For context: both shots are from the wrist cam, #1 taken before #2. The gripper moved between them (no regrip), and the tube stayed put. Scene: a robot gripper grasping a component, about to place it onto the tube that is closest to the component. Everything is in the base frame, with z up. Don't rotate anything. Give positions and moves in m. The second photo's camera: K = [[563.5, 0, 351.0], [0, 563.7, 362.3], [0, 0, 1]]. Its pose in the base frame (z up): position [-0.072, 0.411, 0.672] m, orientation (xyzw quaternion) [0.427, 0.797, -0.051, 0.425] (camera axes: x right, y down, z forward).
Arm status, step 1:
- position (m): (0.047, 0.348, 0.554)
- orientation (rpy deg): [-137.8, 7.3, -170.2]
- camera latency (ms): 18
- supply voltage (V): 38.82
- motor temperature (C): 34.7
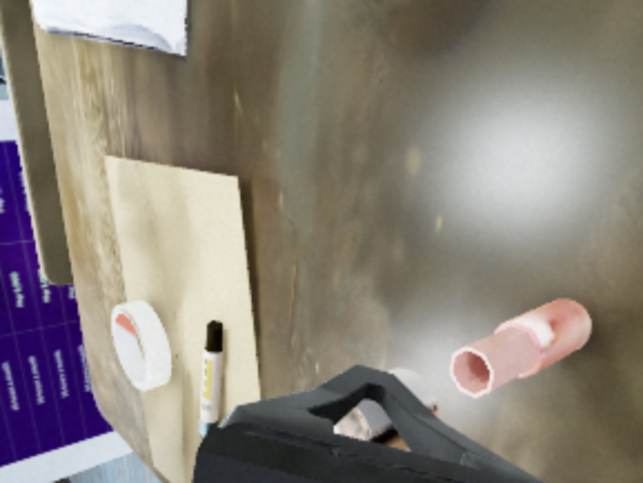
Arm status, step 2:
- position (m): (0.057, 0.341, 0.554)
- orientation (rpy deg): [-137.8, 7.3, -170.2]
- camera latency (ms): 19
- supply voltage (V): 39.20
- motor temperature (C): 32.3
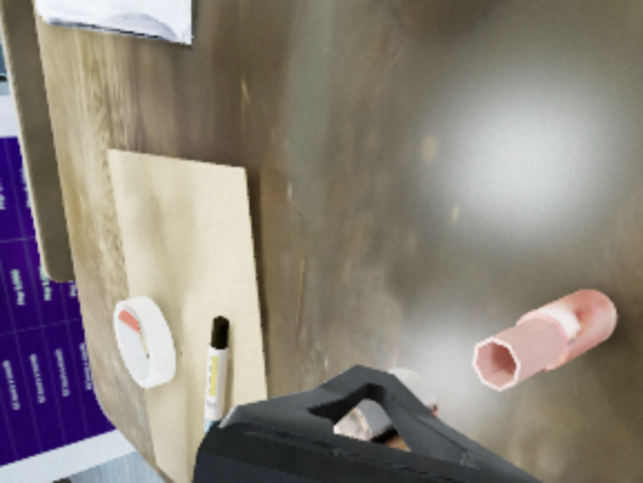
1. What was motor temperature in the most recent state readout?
32.3 C
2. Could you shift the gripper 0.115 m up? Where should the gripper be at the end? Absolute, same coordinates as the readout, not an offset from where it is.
(0.057, 0.341, 0.669)
